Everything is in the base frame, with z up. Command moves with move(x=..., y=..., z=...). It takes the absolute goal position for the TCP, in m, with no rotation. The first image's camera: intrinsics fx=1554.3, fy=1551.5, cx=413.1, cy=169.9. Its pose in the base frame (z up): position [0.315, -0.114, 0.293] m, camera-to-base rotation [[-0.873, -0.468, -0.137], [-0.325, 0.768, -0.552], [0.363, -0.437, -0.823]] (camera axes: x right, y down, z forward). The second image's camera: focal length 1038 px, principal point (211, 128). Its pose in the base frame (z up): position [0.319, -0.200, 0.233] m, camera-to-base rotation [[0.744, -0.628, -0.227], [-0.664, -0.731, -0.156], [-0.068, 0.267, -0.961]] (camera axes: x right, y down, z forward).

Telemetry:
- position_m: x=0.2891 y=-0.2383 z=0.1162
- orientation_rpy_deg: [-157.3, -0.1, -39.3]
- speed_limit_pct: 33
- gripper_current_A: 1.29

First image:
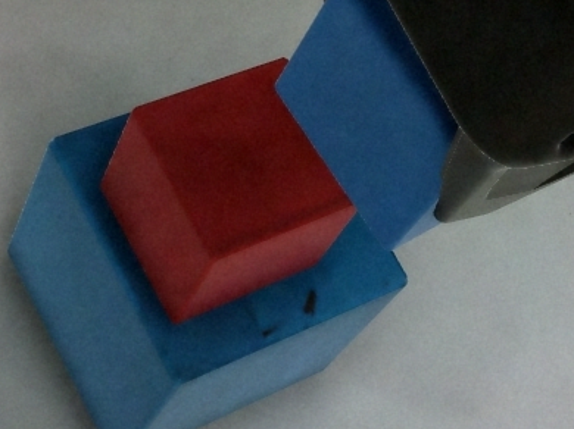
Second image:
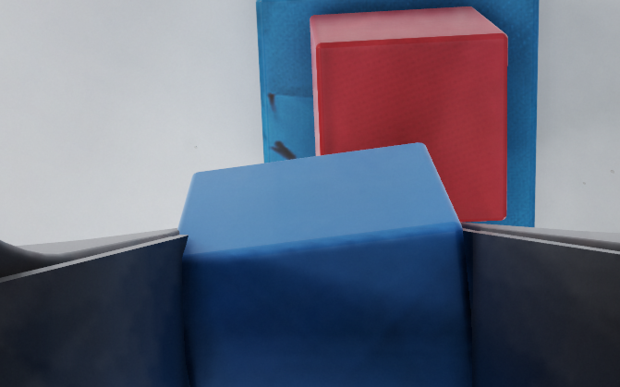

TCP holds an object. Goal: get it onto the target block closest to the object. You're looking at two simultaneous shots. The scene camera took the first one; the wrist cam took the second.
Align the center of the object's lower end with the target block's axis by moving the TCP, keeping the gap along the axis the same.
move(x=0.3060, y=-0.2415, z=0.1162)

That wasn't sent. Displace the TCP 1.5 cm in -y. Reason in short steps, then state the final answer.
Now at x=0.2891 y=-0.2383 z=0.1162
Move by x=0.0000 y=-0.0150 z=0.0000
x: 0.2891 + 0.0000 = 0.2891
y: -0.2383 - 0.0150 = -0.2533
z: 0.1162 + 0.0000 = 0.1162
Final answer: move(x=0.2891, y=-0.2533, z=0.1162)

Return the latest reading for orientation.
[-157.3, -0.1, -39.3]
